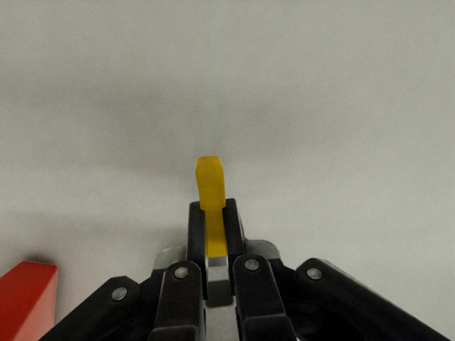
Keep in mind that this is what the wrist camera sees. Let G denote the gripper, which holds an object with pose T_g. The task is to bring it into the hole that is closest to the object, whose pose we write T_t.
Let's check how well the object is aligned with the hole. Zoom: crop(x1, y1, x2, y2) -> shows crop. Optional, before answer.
crop(140, 151, 330, 341)
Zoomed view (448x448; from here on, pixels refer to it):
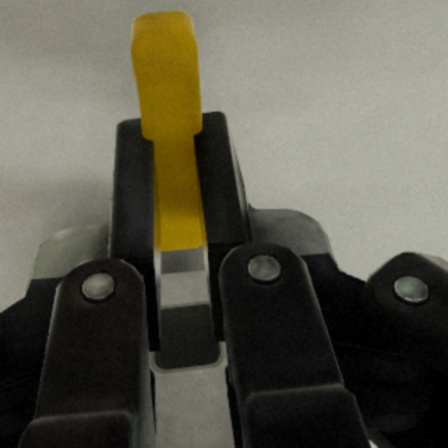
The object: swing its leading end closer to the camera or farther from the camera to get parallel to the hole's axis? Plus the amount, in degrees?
Closer, 3 degrees
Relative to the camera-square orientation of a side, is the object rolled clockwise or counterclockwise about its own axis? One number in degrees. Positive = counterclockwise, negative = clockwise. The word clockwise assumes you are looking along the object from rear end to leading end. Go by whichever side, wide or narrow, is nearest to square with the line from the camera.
-2
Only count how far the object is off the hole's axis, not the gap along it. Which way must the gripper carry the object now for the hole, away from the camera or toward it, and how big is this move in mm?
Toward the camera, 6.2 mm.
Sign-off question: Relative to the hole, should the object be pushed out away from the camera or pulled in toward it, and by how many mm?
In toward the camera, 6.2 mm
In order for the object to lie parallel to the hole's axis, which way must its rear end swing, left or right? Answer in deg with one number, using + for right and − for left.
1
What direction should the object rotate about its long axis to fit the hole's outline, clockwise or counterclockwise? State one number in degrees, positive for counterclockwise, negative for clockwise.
2
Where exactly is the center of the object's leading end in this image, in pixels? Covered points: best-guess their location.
(179, 233)
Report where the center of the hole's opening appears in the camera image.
(186, 335)
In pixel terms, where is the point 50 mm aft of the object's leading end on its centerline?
(161, 33)
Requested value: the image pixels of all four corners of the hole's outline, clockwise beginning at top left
(152, 308), (215, 303), (222, 364), (154, 370)
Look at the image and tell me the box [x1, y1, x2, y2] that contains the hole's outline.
[152, 303, 222, 370]
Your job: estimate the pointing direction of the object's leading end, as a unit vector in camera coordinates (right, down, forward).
[0.04, 0.84, 0.54]
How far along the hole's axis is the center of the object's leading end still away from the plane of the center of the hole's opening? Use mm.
24.9 mm
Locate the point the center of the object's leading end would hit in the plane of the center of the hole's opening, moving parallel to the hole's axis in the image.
(184, 312)
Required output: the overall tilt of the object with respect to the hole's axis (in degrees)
3 degrees
